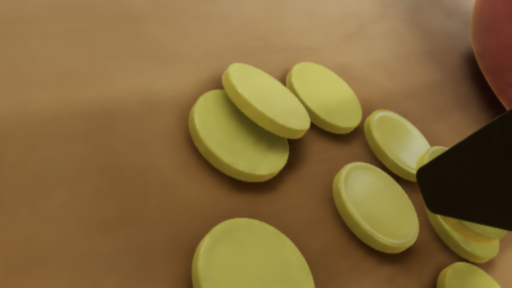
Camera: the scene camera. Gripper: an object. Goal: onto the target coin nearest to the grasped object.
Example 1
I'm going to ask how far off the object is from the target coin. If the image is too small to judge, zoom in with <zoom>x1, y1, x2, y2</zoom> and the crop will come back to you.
<zoom>272, 48, 512, 288</zoom>
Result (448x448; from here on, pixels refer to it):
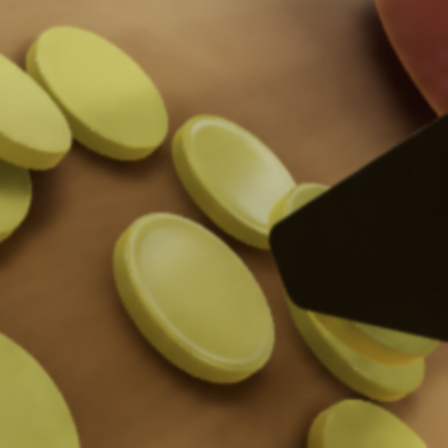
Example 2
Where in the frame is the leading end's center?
(345, 277)
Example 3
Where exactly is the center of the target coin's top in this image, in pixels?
(202, 287)
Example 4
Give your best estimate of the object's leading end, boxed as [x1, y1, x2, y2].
[266, 197, 422, 368]
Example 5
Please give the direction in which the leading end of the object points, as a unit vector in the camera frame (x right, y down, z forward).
[-0.49, 0.60, 0.63]
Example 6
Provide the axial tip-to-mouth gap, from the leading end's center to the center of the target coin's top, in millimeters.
16.5
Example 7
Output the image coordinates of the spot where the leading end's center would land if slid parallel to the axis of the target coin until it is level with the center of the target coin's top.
(263, 335)
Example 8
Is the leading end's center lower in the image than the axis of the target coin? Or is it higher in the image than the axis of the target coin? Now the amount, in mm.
10.9 mm lower
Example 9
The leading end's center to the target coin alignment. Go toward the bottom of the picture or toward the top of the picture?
Up
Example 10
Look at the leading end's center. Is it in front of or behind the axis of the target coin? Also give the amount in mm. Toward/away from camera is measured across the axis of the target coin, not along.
4.9 mm behind
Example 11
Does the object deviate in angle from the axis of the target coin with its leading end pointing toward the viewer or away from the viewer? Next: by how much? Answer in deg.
0°
